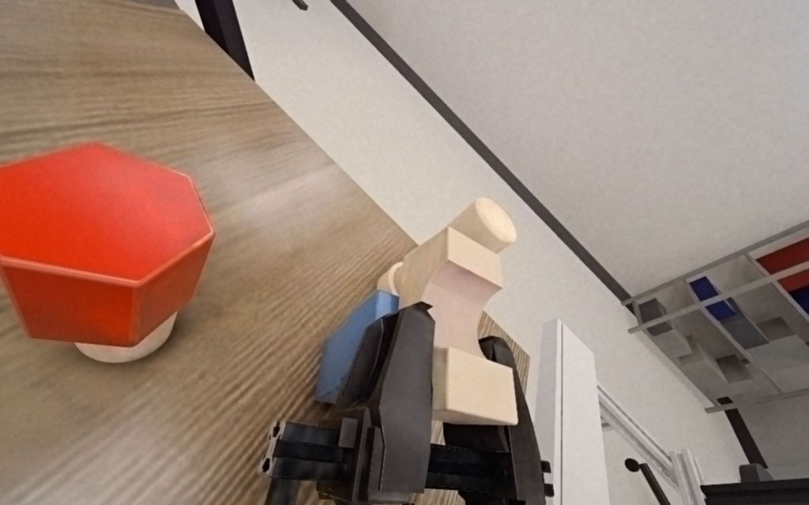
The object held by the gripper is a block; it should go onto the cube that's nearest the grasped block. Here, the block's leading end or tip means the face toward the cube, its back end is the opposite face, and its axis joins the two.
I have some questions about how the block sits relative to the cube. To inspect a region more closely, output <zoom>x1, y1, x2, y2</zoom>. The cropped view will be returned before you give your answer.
<zoom>240, 140, 540, 440</zoom>
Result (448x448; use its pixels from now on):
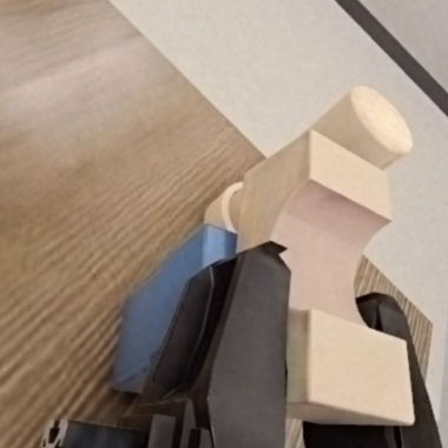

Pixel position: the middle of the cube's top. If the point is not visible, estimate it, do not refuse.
(248, 282)

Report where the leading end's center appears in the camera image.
(277, 288)

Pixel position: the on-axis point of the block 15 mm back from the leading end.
(316, 273)

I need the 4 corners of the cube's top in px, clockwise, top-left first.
(203, 219), (286, 250), (295, 347), (199, 324)

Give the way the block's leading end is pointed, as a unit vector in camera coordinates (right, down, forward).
[-0.60, 0.41, 0.69]

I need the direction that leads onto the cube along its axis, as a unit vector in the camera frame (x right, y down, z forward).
[-0.58, 0.54, 0.61]

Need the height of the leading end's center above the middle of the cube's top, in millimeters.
6

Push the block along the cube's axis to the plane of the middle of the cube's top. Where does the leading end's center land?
(264, 296)

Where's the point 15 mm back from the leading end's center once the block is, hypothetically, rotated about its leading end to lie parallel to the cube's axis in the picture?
(315, 265)

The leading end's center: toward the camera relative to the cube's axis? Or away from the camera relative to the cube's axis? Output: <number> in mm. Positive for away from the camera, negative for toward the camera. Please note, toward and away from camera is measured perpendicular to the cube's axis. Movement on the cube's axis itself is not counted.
2

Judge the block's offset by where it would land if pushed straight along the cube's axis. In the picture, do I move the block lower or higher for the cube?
Move it higher in the picture.

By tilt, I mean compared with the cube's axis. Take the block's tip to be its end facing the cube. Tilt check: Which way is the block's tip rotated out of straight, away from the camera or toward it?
The tip is rotated 4° away from the camera.

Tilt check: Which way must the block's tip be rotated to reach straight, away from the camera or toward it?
The tip must be rotated 4° toward the camera.

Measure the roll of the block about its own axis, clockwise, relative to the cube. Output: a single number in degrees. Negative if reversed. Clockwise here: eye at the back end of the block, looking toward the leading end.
1

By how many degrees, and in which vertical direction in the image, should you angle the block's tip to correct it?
7° down

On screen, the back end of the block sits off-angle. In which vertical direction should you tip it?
Up

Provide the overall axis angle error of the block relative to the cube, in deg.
9
